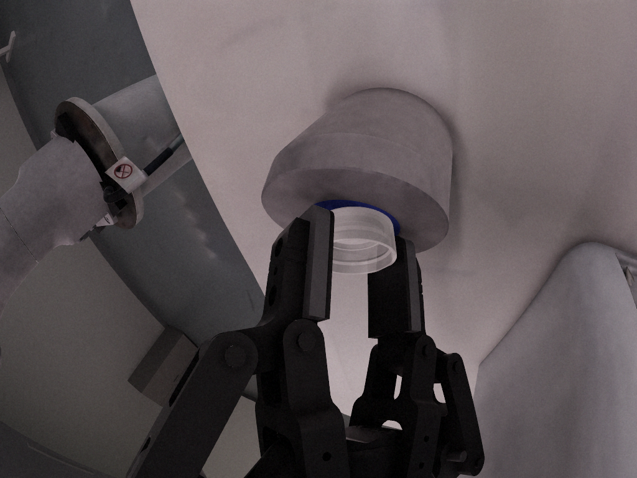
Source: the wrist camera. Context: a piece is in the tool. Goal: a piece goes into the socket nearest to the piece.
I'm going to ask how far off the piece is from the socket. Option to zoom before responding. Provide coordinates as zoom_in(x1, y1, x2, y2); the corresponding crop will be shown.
zoom_in(310, 160, 470, 320)
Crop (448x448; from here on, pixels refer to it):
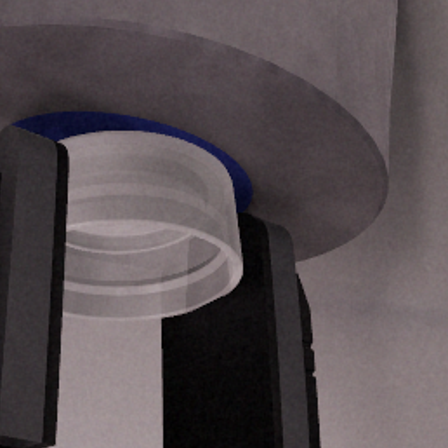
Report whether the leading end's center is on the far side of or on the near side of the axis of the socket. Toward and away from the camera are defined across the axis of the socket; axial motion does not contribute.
Near side
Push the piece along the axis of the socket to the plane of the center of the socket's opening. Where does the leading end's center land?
(125,158)
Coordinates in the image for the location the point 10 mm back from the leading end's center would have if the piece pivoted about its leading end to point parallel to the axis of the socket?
(107,258)
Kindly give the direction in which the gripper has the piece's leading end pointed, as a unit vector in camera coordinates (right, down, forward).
[0.04, -0.89, 0.46]
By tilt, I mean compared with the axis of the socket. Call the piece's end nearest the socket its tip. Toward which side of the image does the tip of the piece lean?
Left
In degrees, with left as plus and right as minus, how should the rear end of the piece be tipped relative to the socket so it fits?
+10°
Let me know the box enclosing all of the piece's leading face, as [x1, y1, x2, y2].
[6, 127, 231, 241]
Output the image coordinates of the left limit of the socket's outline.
(13,160)
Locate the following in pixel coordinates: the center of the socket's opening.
(120,179)
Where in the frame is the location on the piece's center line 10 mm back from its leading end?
(120,256)
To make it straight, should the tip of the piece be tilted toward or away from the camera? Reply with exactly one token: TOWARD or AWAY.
TOWARD
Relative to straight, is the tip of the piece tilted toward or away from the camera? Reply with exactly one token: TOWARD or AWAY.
AWAY
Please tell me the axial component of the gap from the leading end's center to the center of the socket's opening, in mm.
5 mm
